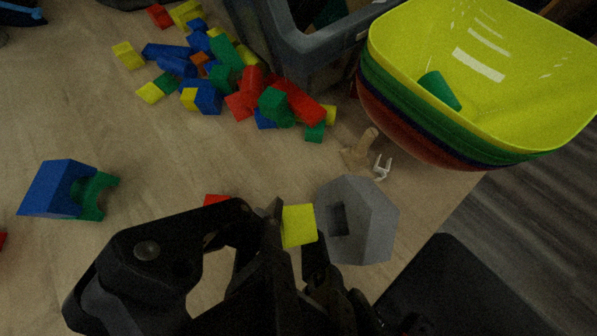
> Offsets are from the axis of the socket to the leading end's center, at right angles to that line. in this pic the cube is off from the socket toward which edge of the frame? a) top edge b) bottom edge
b
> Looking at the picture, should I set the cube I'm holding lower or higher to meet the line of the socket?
higher
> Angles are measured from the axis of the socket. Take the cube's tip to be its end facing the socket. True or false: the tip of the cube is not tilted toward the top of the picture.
False
